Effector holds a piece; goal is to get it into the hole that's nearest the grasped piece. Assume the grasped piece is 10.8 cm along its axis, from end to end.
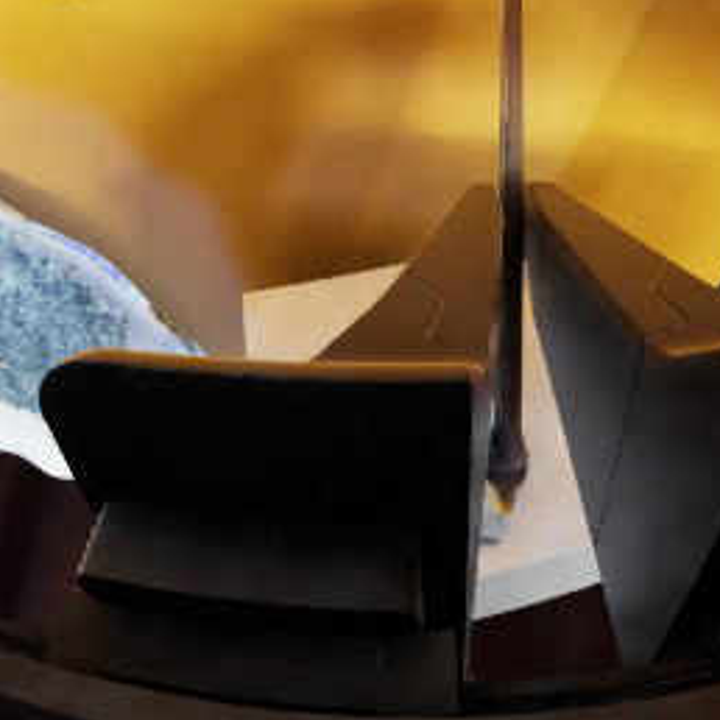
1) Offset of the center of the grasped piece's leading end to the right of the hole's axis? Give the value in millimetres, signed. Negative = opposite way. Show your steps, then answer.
Leading end at (504, 507), hole at (486, 525)
Gap along the axis ≈ 2.9 mm
Pushed straight in, it lands at (504, 512)
Its miss has a component of 16.9 px to the right
Scale that way ≈ 4.82 px/mm
Offset = 16.9 / 4.82 = 3.5 mm
Final answer: 3.5

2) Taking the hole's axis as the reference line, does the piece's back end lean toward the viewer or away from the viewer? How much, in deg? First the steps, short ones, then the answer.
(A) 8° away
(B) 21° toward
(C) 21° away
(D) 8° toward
If it were straight, the piece would be seen about 22° from end-on
It's seen about 43° from end-on
Its back end leans 43 - 22 = 21° away from the viewer, so its leading end points toward the viewer
Final answer: C

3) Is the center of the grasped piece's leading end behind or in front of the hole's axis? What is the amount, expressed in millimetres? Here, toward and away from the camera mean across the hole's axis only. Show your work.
Leading end at (504, 507), hole at (486, 525)
Gap along the axis ≈ 2.9 mm
Pushed straight in, it lands at (504, 512)
Its miss has a component of 13.3 px away from the viewer
Scale that way ≈ 4.22 px/mm
Offset = 13.3 / 4.22 = 3.2 mm
Final answer: 3.2 mm behind

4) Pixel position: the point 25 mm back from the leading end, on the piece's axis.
(507, 420)

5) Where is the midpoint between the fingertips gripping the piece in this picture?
(502, 212)

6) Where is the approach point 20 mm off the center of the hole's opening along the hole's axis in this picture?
(486, 490)
